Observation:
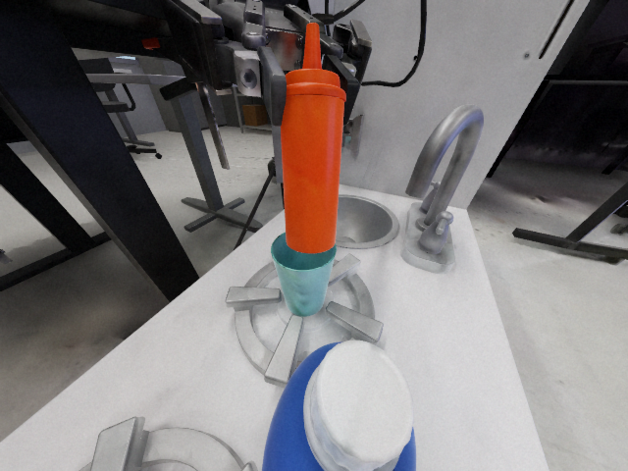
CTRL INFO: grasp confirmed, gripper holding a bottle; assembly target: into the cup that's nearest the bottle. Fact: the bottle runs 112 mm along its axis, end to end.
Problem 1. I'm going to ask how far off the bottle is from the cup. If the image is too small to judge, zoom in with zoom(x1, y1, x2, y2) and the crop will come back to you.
zoom(130, 0, 520, 390)
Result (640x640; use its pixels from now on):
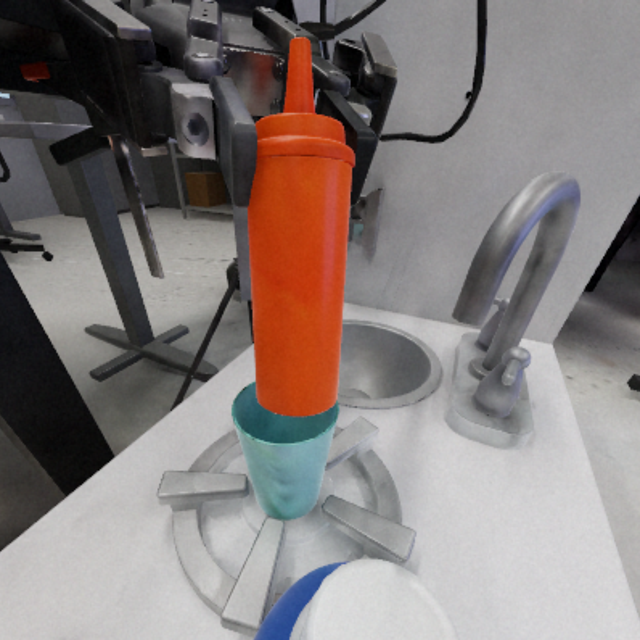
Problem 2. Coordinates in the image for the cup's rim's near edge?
(284, 444)
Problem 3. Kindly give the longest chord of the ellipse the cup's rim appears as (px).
102
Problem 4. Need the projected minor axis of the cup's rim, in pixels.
68
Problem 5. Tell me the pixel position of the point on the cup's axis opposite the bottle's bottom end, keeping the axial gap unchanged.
(285, 392)
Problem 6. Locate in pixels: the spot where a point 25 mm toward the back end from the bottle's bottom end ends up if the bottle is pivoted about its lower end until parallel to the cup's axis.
(297, 346)
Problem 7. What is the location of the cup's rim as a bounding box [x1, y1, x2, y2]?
[234, 375, 336, 443]
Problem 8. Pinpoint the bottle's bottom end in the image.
(297, 396)
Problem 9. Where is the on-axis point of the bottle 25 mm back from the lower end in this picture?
(297, 341)
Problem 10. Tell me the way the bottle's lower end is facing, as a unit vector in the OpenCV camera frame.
[-0.01, 0.90, 0.44]
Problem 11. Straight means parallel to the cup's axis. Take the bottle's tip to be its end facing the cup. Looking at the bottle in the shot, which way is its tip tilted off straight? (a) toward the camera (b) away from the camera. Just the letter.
a
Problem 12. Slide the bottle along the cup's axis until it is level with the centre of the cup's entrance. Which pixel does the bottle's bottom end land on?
(297, 409)
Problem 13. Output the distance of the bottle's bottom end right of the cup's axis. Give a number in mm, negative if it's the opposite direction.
5.1
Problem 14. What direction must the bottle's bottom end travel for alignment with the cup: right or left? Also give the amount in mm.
5.1 mm left
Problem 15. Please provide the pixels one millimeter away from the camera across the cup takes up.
1.5
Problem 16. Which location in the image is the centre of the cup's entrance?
(285, 405)
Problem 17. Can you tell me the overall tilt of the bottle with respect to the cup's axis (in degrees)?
12
